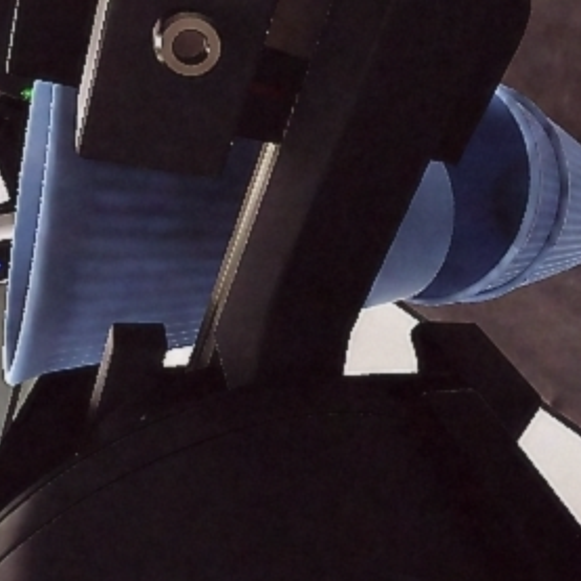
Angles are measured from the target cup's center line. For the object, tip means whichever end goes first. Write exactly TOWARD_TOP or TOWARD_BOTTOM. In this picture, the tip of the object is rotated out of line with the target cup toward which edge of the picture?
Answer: TOWARD_TOP
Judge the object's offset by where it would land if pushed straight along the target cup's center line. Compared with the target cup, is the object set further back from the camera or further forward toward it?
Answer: Further back
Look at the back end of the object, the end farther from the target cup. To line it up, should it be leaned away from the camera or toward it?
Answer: Toward it
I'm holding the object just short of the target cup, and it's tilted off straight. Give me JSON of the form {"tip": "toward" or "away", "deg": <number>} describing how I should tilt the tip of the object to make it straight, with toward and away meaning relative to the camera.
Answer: {"tip": "away", "deg": 11.0}
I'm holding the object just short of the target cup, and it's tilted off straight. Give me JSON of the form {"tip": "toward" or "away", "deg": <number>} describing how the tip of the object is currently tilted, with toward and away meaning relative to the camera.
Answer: {"tip": "toward", "deg": 11.0}
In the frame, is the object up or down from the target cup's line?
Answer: It's down from the line in the frame.
